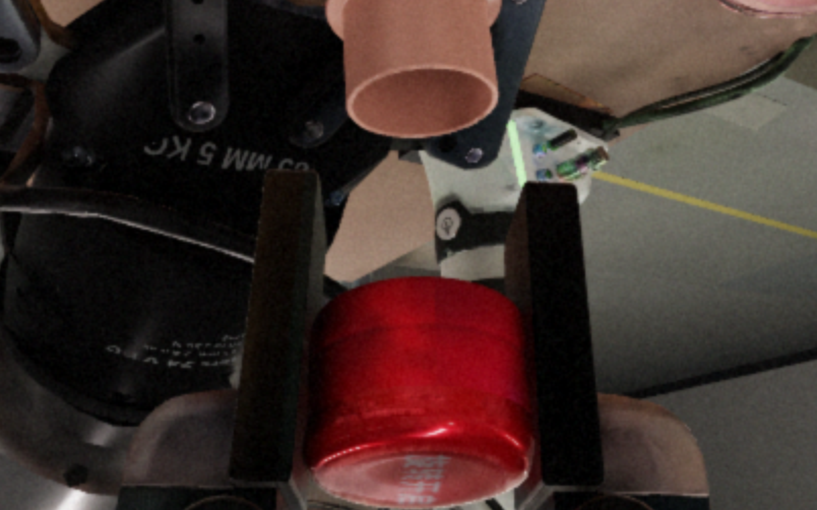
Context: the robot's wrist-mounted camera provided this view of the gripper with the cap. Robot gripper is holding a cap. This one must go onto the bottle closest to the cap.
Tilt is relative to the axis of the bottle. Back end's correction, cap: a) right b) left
a
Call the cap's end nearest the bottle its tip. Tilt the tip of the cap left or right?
Left
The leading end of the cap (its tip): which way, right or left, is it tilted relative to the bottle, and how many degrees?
Right, 3°
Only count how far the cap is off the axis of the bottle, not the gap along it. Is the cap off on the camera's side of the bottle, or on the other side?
the camera's side
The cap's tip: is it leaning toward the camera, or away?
away
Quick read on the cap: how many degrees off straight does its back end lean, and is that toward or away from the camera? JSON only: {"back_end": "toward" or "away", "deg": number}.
{"back_end": "toward", "deg": 14}
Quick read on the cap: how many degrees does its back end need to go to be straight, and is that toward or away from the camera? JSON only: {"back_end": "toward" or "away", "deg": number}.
{"back_end": "away", "deg": 14}
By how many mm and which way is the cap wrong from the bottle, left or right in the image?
2.8 mm left
